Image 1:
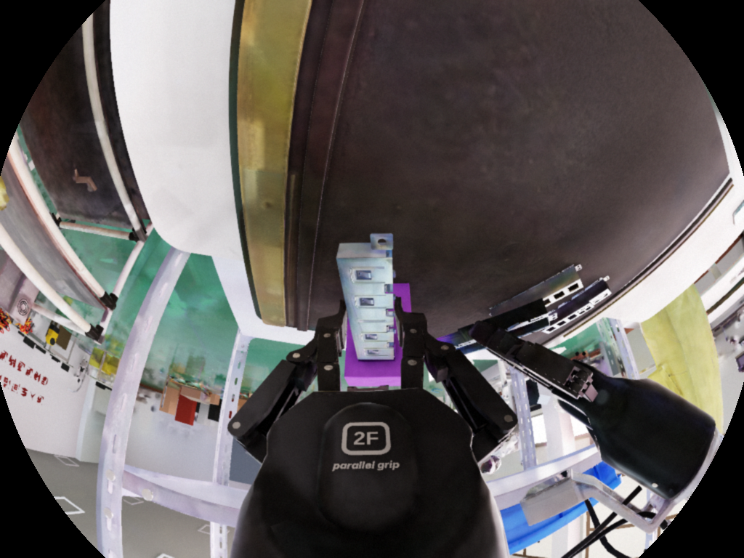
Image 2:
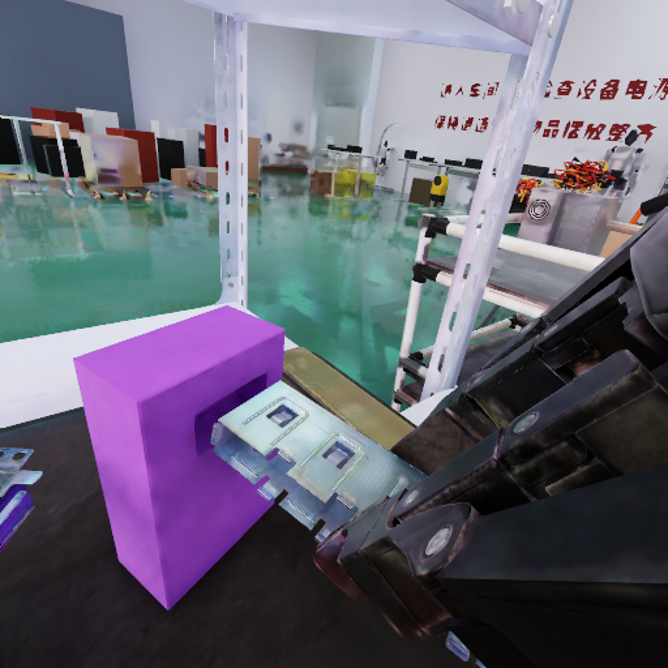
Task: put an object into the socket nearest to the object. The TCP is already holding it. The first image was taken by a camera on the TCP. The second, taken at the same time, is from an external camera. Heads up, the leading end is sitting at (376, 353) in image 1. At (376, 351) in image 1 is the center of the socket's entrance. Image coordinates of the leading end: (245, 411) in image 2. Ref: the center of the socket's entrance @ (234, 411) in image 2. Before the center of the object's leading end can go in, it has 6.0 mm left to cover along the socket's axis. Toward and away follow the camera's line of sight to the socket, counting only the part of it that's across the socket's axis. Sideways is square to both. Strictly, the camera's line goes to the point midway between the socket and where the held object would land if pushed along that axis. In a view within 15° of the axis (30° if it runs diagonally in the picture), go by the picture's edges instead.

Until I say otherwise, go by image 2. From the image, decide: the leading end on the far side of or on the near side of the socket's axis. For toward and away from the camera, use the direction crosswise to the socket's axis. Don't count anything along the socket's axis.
Near side
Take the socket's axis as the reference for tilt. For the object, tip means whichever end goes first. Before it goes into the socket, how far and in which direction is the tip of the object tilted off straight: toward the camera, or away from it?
8° toward the camera
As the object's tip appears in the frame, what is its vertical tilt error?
Tip tilted up
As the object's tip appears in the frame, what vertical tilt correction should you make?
Tip tilted down
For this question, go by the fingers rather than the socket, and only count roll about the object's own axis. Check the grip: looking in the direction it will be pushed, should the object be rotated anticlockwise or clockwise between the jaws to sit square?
It should be rotated anticlockwise between the jaws.
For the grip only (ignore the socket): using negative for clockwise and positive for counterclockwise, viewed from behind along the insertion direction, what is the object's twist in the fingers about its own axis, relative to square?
-3°
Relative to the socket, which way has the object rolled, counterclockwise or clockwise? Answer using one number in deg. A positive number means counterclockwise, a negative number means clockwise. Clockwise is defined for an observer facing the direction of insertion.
-1
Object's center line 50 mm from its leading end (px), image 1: (373, 317)
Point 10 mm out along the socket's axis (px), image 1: (375, 347)
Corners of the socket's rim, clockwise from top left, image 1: (357, 342), (395, 342), (395, 361), (356, 361)
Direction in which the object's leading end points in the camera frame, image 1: [0.05, 0.74, 0.68]
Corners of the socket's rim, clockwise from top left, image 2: (193, 414), (267, 371), (265, 409), (196, 457)
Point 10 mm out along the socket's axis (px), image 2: (254, 423)
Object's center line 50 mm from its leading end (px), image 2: (361, 500)
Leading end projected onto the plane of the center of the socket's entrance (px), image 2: (233, 404)
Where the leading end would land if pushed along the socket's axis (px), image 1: (376, 355)
